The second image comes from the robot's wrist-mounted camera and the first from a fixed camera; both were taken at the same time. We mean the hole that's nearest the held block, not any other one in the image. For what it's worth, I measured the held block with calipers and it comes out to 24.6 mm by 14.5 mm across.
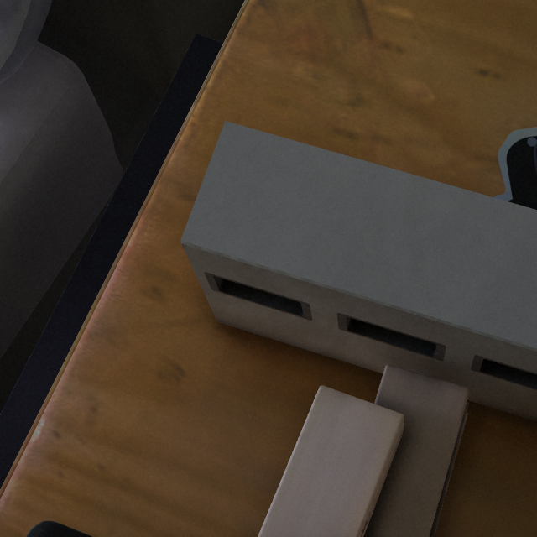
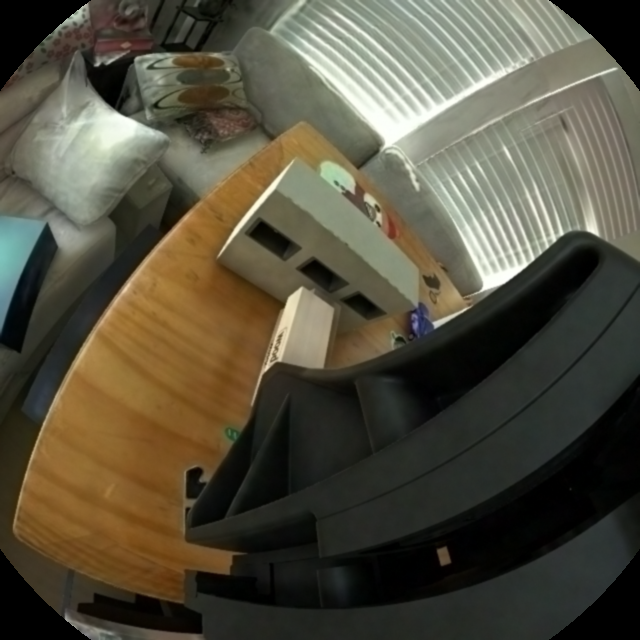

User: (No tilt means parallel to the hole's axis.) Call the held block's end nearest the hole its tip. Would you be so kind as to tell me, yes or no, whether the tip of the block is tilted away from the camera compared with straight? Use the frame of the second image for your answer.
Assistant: Yes
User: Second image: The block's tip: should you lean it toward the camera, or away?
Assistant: toward
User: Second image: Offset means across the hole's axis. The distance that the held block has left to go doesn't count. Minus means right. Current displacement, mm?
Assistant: 2 mm
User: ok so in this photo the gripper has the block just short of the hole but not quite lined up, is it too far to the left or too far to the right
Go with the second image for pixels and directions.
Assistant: too far to the left
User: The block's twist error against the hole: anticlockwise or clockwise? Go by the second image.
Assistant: The twist error is anticlockwise.
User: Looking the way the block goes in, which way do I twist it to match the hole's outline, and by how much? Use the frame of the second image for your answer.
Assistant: Clockwise, 2°
